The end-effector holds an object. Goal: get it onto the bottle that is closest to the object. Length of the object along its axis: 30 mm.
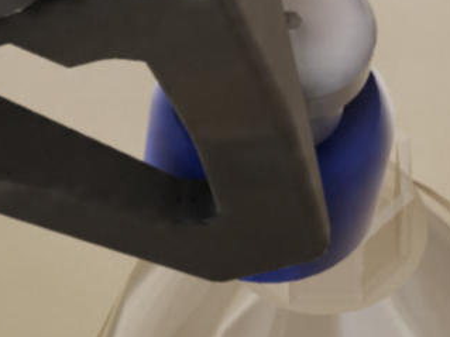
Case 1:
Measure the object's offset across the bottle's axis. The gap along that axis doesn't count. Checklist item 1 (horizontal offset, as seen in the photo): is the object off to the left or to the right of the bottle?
Left

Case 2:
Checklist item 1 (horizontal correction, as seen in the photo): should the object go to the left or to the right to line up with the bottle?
Right

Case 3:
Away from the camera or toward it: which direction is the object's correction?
Away from the camera.

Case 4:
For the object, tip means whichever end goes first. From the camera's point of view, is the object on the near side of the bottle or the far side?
The near side.

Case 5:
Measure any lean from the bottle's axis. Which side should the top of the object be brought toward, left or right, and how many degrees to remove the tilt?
Left, 5.4°

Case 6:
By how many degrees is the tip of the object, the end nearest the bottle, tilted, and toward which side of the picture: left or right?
5.4° to the left
